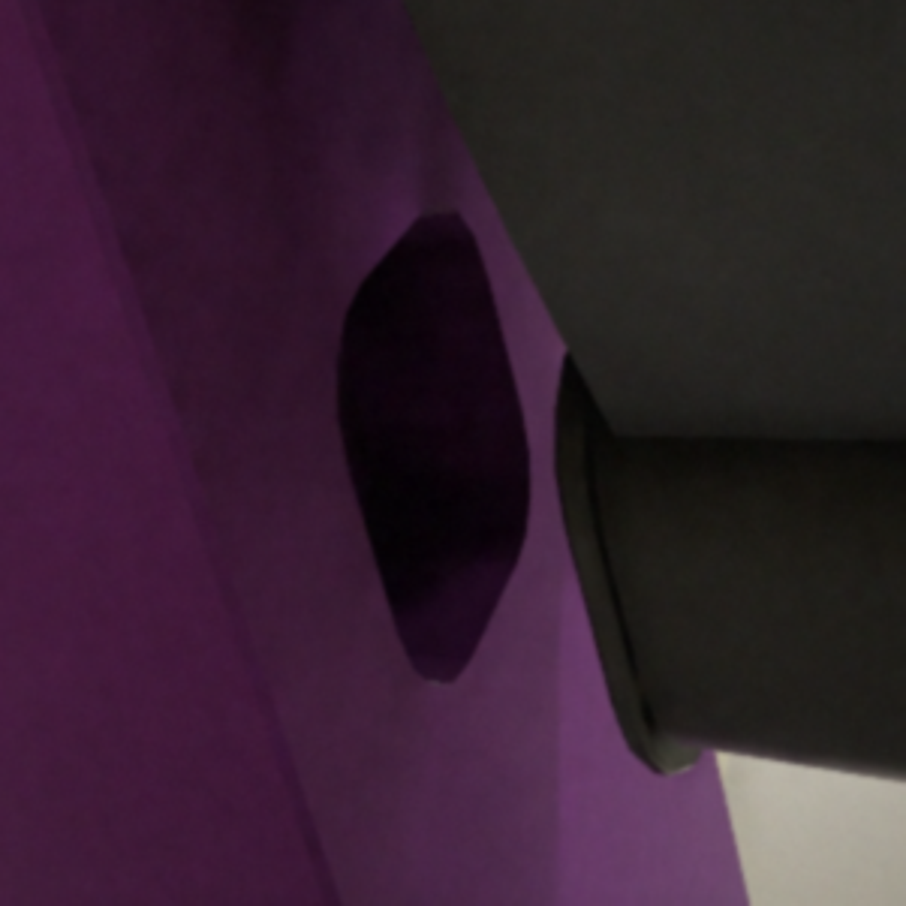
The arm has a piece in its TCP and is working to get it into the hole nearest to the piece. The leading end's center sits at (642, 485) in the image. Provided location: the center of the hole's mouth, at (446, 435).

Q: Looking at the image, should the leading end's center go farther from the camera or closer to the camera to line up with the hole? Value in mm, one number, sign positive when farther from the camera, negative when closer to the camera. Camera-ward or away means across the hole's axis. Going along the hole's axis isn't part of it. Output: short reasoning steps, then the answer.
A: Leading end at (642, 485), hole at (446, 435)
Gap along the axis ≈ 12.2 mm
Pushed straight in, it lands at (433, 483)
Its miss has a component of 15.7 px closer to the camera
Scale that way ≈ 6.04 px/mm
Offset = 15.7 / 6.04 = 2.6 mm
So: +2.6

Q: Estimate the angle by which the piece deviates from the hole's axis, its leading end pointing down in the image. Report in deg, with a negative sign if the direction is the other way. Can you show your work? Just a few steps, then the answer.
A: Leading end at (642, 485)
10 mm back along its center line: (848, 492)
If it were straight, that would be at (851, 487)
The difference has a component of 5.3 px down in the image
At about 19.31 px/mm, that's 5.3 / 19.31 = 0.3 mm
Its rear end leans asin(0.3 / 10) = 2° that way, so its leading end points up in the image
So: -2

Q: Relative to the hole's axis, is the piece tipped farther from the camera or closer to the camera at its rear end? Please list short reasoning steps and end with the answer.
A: Leading end at (642, 485)
10 mm back along its center line: (848, 492)
If it were straight, that would be at (851, 487)
The difference has a component of 2.1 px closer to the camera
At about 3.07 px/mm, that's 2.1 / 3.07 = 0.7 mm
Its rear end leans asin(0.7 / 10) = 4° that way, so its leading end points farther from the camera
So: Closer
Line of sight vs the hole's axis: 69°
